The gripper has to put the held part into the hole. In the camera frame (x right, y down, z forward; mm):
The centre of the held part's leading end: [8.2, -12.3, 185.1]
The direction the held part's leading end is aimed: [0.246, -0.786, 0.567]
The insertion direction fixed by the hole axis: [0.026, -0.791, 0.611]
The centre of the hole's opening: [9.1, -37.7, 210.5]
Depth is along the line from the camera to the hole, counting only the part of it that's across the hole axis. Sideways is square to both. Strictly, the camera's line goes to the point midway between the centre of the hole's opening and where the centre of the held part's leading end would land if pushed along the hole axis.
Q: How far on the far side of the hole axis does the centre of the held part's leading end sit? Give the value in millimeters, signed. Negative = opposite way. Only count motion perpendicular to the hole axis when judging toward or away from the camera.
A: -5
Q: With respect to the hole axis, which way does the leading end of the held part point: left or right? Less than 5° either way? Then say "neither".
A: right
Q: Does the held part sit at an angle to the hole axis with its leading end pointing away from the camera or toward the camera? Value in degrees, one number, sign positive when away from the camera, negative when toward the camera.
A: -1
